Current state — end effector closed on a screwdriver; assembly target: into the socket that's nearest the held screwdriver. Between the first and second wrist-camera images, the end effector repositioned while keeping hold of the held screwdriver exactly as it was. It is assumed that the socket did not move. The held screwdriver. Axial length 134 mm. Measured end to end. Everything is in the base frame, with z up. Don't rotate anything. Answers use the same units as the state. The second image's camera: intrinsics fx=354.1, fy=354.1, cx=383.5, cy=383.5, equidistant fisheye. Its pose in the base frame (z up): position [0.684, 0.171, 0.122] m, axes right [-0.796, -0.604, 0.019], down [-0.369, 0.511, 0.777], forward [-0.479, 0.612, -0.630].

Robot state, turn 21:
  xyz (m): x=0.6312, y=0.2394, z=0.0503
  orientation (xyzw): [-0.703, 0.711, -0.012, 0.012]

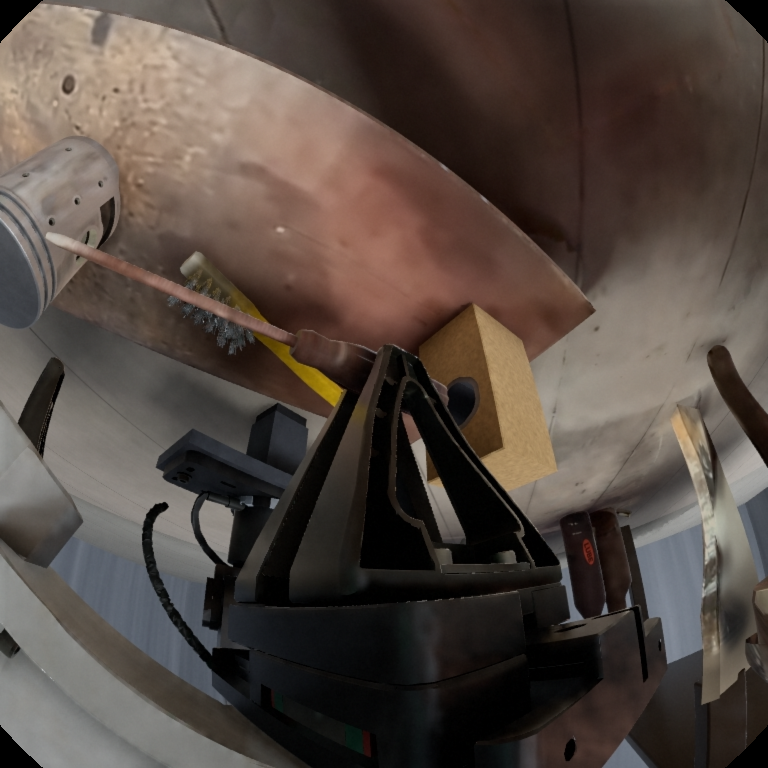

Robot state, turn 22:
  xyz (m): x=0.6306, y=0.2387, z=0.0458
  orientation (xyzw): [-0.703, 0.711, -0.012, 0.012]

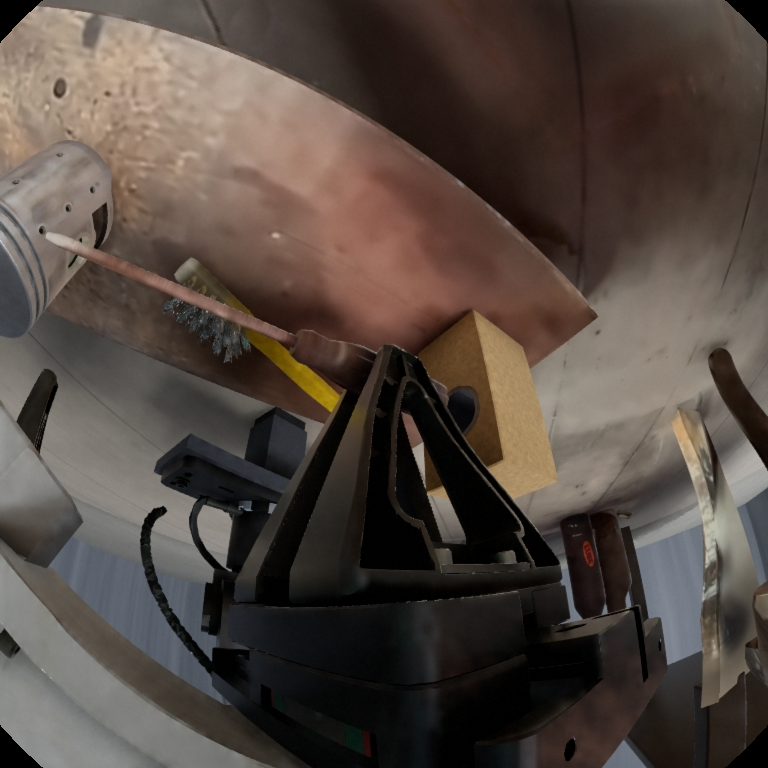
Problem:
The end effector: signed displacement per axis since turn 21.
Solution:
x=-0.0006, y=-0.0007, z=-0.0045
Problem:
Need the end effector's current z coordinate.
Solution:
0.0458
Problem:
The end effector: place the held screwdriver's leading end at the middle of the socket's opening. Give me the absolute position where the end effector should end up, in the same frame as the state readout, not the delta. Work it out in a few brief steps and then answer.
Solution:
Now at x=0.6306, y=0.2387, z=0.0458
Move by x=-0.0148, y=0.0045, z=-0.0043
x: 0.6306 - 0.0148 = 0.6158
y: 0.2387 + 0.0045 = 0.2432
z: 0.0458 - 0.0043 = 0.0415
Answer: x=0.6158, y=0.2432, z=0.0415
